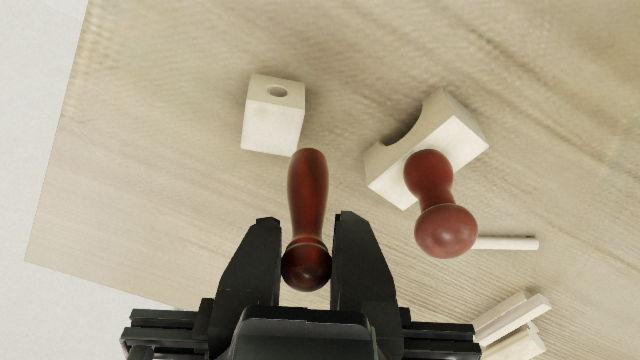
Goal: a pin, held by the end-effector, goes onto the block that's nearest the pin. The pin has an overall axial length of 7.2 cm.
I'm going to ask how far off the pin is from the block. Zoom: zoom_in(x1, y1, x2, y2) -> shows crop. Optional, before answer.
zoom_in(210, 60, 430, 280)
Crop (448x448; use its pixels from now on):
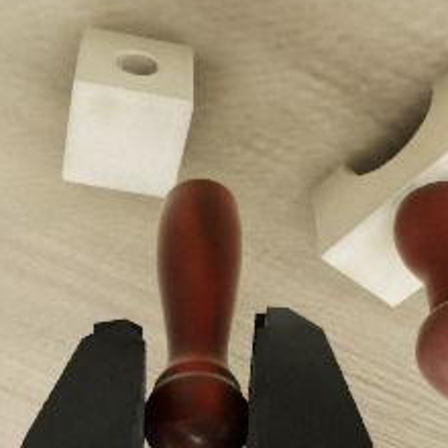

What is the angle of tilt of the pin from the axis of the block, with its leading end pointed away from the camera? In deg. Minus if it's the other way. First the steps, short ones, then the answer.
If it were straight, the pin would be seen about 38° from end-on
It's seen about 35° from end-on
Its rear end leans 38 - 35 = 3° towards the camera, so its leading end points away from the camera
Final answer: 3

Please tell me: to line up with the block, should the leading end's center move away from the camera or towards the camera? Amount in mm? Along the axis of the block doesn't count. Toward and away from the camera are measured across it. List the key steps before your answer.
Leading end at (200, 209), block at (125, 145)
Gap along the axis ≈ 19.8 mm
Pushed straight on, it lands at (201, 160)
Its miss has a component of 7.9 px away from the camera
Scale that way ≈ 3.37 px/mm
Offset = 7.9 / 3.37 = 2.3 mm
Final answer: towards, 2.3 mm

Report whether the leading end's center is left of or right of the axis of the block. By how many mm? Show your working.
Leading end at (200, 209), block at (125, 145)
Gap along the axis ≈ 19.8 mm
Pushed straight on, it lands at (201, 160)
Its miss has a component of 77.1 px right
Scale that way ≈ 4.07 px/mm
Offset = 77.1 / 4.07 = 18.9 mm
Final answer: right, 18.9 mm

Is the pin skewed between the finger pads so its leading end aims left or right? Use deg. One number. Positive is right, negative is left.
-1

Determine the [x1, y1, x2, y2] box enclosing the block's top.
[60, 82, 194, 201]

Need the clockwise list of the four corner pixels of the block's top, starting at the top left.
(73, 82), (194, 105), (172, 201), (60, 182)
